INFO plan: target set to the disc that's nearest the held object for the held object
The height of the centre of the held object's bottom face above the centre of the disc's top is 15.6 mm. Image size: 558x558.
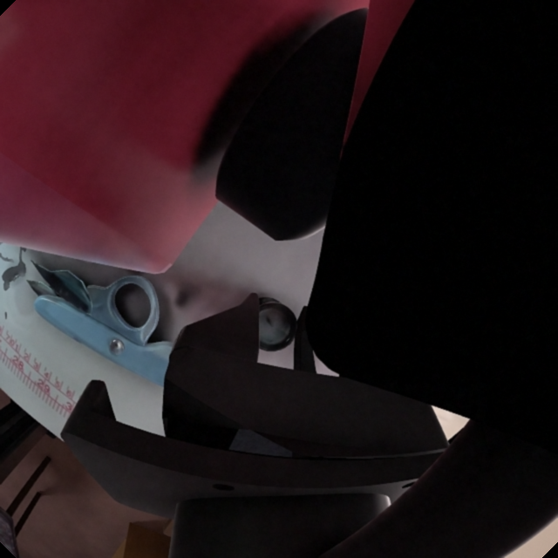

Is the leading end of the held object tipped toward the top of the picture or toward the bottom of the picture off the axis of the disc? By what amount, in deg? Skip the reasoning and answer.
up, 2°
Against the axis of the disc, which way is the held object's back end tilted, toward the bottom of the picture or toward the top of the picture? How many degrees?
down, 2°
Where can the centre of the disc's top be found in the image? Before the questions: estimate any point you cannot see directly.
(266,322)
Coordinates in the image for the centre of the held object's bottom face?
(272,326)
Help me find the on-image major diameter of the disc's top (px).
49 px
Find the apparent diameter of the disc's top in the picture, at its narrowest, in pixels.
47 px
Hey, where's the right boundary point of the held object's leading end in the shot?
(296,326)
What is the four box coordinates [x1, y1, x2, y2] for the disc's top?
[241, 297, 289, 346]
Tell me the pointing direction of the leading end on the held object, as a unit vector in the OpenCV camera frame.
[-0.16, -0.01, 0.99]
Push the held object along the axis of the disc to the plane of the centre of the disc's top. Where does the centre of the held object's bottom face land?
(265,322)
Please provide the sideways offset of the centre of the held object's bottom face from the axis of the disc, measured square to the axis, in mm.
0 mm
